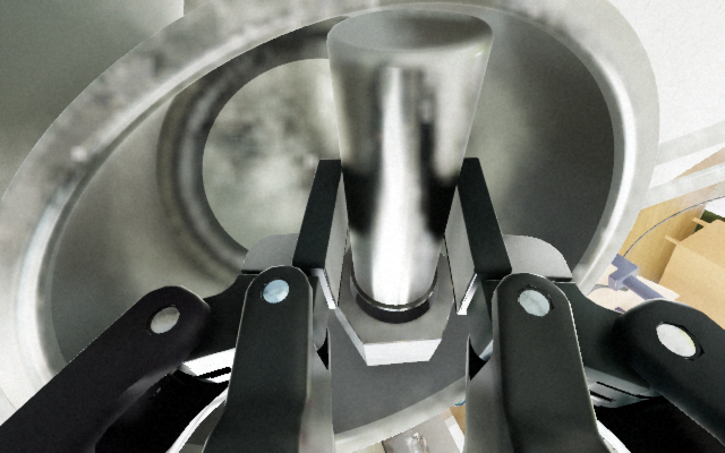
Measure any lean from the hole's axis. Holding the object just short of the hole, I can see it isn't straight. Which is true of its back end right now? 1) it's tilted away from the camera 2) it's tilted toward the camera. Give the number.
1
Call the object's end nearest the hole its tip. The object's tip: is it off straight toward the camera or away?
Toward, by 6°.
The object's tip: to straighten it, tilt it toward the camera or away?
Away, by 6°.
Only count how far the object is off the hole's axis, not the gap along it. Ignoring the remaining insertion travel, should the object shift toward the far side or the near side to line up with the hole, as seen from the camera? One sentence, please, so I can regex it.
It should shift toward the near side.
